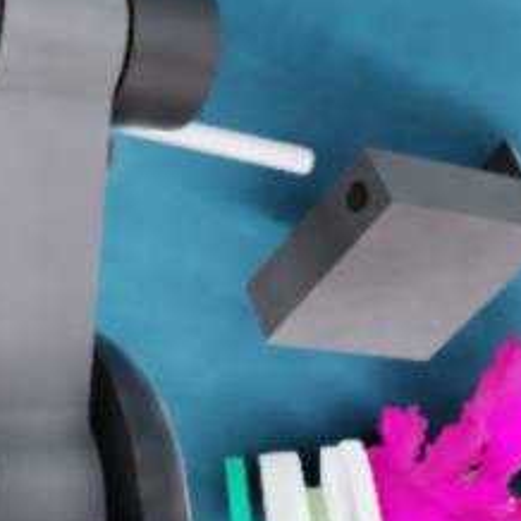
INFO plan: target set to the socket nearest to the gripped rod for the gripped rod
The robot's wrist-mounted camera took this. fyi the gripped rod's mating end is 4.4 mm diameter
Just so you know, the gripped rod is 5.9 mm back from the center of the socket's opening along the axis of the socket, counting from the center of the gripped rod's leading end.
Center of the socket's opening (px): [357, 196]
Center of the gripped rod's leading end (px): [308, 162]
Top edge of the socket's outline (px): [359, 180]
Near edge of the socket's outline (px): [367, 199]
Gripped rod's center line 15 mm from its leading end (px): [228, 143]
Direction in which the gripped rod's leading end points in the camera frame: [0.93, 0.24, 0.28]
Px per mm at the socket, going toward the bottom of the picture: 6.1
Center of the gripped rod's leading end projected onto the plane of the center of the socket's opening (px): [335, 167]
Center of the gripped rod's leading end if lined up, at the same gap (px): [329, 191]

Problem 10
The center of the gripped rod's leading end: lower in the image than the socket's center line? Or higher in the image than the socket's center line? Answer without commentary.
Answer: Higher

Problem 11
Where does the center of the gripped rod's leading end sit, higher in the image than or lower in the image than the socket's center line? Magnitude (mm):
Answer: 4.1 mm higher

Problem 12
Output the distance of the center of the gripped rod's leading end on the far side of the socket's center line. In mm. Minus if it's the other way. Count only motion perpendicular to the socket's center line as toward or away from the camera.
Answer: +6.5

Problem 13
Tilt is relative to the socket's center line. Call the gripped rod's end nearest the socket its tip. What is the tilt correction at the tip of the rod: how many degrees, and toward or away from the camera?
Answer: 11° away from the camera

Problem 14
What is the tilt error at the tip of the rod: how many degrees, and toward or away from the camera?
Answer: 11° toward the camera
